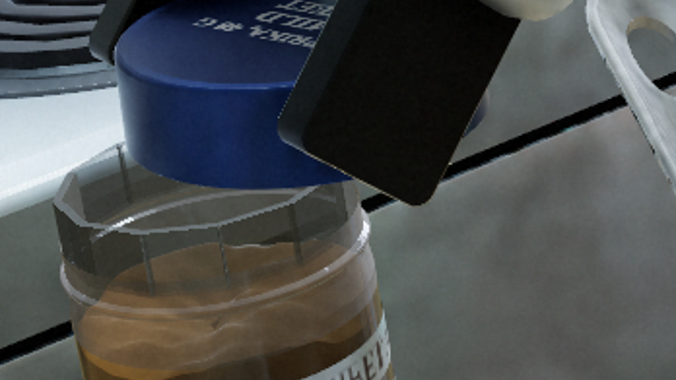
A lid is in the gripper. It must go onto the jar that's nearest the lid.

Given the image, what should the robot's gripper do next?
Swing the lid's top 2.2° to the left, pivoting on its leading end. Shift the lid 16 mm to the left and 20 mm further from the camera. Then slide it straight on.

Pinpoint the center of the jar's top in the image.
(200, 171)

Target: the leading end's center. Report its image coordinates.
(306, 119)

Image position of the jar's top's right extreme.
(348, 146)

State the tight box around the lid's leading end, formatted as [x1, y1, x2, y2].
[125, 55, 488, 190]

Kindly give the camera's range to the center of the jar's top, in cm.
38.4 cm

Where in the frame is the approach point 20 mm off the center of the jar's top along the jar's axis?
(176, 39)

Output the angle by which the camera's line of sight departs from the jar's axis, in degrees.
69.0°

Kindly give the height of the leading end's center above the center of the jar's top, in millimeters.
13 mm

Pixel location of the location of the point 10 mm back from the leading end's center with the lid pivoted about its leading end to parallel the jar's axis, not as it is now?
(294, 48)

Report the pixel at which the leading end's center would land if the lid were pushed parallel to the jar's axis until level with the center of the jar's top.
(321, 206)
